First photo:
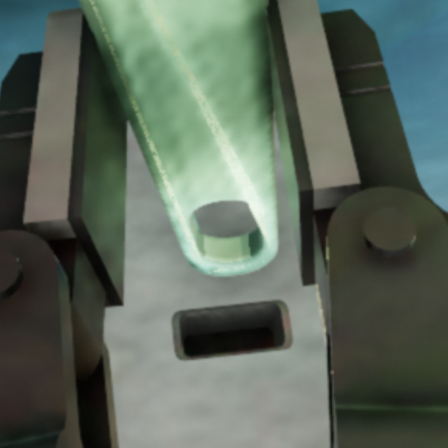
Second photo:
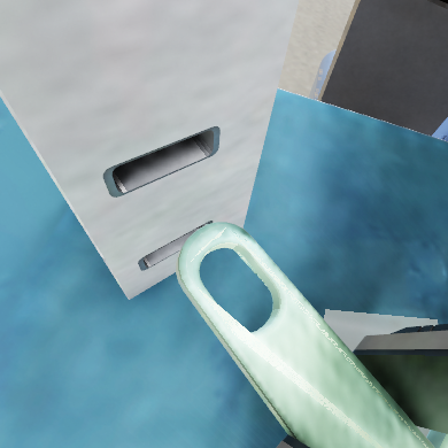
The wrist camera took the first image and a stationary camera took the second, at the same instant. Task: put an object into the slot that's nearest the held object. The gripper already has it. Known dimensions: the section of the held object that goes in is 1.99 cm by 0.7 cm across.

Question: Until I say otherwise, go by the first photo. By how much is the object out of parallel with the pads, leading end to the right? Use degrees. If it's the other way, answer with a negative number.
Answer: -1

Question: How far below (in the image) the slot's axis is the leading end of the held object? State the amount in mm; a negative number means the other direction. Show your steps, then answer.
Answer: Leading end at [232, 263], slot at [231, 329]
Gap along the axis ≈ 13.3 mm
Pushed straight in, it lands at [231, 281]
Its miss has a component of 48.6 px toward the top of the picture
Scale that way ≈ 4.5 px/mm
Offset = 48.6 / 4.5 = 10.8 mm
Answer: -10.8

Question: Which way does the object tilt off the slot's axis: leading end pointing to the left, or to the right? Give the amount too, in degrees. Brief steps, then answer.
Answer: Leading end at [232, 263]
50 mm back along its center line: [205, 100]
If it were straight, that would be at [241, 160]
The difference has a component of 34.2 px to the left
At about 6.67 px/mm, that's 34.2 / 6.67 = 5.1 mm
Its tail end leans asin(5.1 / 50) = 6° that way, so its leading end points to the right
Answer: 6 degrees right

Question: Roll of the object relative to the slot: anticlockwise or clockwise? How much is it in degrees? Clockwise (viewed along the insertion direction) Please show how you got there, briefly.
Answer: Across its leading end, its midline runs from [207, 266] to [258, 260]
Matched to the slot, that would run from [207, 266] to [258, 259]
So it's rolled about 2° clockwise
Answer: 2 degrees clockwise

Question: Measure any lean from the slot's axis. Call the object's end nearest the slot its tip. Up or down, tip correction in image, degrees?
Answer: Up 13°

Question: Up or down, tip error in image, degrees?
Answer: Down 13°

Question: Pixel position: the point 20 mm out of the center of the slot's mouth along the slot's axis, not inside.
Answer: [234, 307]

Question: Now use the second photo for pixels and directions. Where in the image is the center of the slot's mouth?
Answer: [167, 160]

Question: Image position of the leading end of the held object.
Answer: [196, 231]

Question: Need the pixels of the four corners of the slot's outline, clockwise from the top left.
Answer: [109, 169], [214, 128], [212, 154], [119, 195]

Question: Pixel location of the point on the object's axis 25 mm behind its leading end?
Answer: [262, 318]

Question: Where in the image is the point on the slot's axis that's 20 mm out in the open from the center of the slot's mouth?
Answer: [220, 231]

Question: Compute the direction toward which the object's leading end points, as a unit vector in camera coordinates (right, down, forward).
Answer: [-0.60, -0.80, 0.00]

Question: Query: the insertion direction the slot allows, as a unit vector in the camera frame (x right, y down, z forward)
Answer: [-0.63, -0.74, 0.24]

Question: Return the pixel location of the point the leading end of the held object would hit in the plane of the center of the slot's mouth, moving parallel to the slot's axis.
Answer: [166, 189]
